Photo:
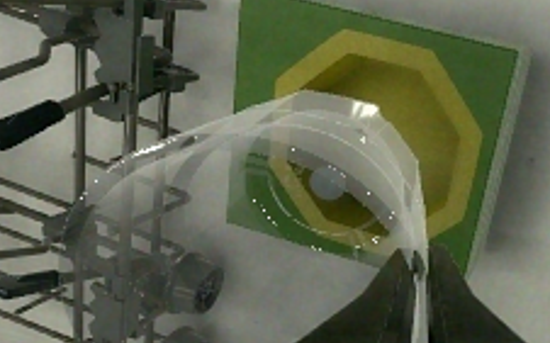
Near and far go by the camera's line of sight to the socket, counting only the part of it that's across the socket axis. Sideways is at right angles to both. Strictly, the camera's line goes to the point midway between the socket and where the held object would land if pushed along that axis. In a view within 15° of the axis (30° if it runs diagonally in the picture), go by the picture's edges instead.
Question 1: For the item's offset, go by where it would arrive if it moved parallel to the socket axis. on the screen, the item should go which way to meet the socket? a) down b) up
b
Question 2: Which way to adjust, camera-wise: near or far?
Near.
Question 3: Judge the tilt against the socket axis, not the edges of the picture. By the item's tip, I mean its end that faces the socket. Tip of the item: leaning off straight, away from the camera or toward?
Away
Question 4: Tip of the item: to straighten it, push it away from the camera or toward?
Toward
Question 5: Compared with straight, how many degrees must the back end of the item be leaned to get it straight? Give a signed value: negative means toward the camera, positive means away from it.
+9°
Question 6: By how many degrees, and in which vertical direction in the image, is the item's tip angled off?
12° up
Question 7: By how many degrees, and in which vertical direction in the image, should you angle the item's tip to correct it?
12° down
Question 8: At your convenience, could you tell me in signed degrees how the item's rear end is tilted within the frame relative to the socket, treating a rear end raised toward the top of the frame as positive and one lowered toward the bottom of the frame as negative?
-12°
